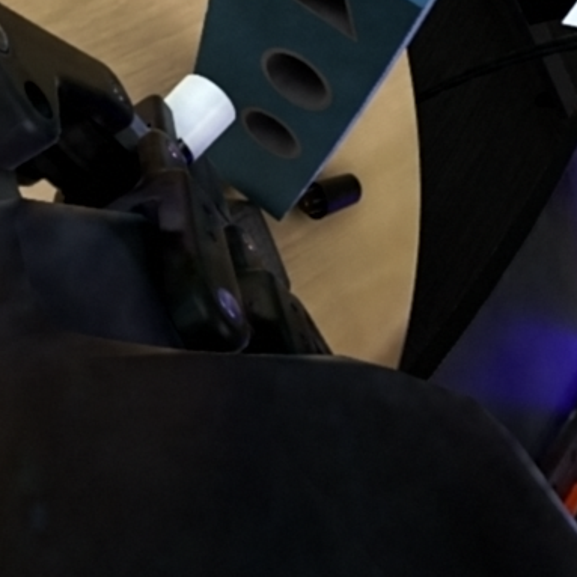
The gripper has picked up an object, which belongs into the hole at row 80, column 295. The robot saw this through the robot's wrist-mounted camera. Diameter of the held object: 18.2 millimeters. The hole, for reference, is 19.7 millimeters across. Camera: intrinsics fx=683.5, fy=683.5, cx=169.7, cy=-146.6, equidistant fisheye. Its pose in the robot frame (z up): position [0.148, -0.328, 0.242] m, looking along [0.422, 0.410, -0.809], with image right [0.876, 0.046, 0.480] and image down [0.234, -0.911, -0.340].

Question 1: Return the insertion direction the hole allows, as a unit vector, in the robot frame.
[0.71, 0.71, 0.00]
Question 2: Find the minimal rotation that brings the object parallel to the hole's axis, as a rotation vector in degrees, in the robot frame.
[-1, 1, 0]
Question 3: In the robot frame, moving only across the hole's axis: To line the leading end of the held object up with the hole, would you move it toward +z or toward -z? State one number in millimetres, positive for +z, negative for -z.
21.3
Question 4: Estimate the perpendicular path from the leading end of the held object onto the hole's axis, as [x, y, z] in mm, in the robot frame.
[4.5, -4.5, 21.3]
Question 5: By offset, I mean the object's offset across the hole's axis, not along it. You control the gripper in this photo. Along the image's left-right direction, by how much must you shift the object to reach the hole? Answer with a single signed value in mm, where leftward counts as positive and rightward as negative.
-14.3 mm
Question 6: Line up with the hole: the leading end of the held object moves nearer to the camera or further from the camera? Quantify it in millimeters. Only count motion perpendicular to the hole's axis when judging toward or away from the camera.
Nearer, 17.1 mm
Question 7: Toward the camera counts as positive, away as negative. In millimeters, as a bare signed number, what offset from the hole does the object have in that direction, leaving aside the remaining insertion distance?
-17.1
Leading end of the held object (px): [210, 97]
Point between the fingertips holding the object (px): [157, 151]
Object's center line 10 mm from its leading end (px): [187, 121]
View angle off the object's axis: 66°
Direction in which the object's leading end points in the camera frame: [0.66, -0.49, 0.58]
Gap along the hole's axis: 12.6 mm
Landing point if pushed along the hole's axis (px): [237, 69]
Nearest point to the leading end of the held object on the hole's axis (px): [268, 111]
